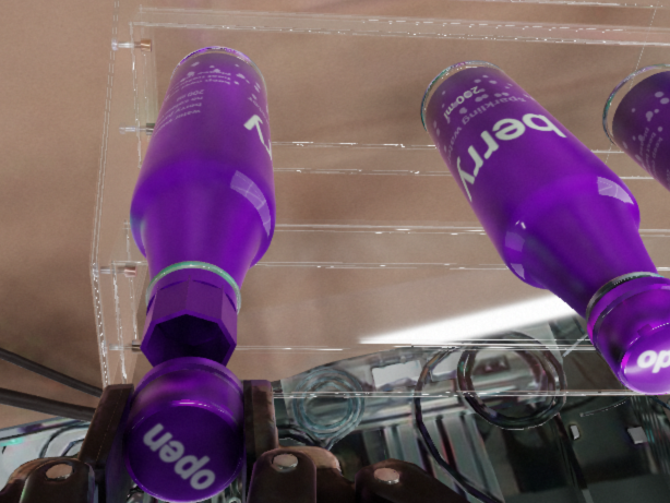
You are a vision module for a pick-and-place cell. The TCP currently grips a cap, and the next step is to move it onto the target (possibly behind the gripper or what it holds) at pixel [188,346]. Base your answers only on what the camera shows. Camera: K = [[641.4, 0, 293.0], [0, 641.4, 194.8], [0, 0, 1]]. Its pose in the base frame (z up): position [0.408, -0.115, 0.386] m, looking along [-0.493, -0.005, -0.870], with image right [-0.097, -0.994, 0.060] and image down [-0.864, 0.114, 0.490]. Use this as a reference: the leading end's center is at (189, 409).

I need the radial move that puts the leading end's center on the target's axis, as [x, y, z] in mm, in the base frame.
[12.2, -1.1, 0.0]

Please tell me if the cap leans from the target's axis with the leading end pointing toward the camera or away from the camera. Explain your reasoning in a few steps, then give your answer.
Leading end at (189, 409)
10 mm back along its center line: (186, 433)
If it were straight, that would be at (186, 442)
The difference has a component of 7.4 px toward the camera
At about 2.93 px/mm, that's 7.4 / 2.93 = 2.5 mm
Its rear end leans asin(2.5 / 10) = 14° that way, so its leading end points away from the camera
=> away

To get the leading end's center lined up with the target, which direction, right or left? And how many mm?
left, 2.0 mm

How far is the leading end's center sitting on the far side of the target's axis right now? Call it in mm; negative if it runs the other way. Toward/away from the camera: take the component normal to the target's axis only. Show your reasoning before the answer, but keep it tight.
Leading end at (189, 409), target at (188, 346)
Gap along the axis ≈ 9.1 mm
Pushed straight on, it lands at (192, 382)
Its miss has a component of 35.0 px away from the camera
Scale that way ≈ 2.89 px/mm
Offset = 35.0 / 2.89 = 12.1 mm
=> 12.1

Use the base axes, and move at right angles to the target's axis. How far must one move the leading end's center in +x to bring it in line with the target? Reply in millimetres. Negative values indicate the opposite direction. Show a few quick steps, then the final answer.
Move right ≈ -2.0 mm, along [-0.25, -0.97, 0.00]
Move away from the camera ≈ -12.1 mm, along [-0.97, 0.25, 0.00]
x: -2.0 × -0.25 + -12.1 × -0.97 = 12.2 mm
=> 12.2

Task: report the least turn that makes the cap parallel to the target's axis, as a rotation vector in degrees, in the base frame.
[-3, -14, 0]

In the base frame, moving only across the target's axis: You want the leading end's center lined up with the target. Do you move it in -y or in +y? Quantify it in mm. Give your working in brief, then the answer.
Move right ≈ -2.0 mm, along [-0.25, -0.97, 0.00]
Move away from the camera ≈ -12.1 mm, along [-0.97, 0.25, 0.00]
y: -2.0 × -0.97 + -12.1 × 0.25 = -1.1 mm
=> -y, 1.1 mm
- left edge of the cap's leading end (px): (130, 405)
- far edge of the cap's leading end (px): (184, 460)
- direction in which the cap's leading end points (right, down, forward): [-0.08, -0.25, 0.96]
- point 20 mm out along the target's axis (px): (181, 408)
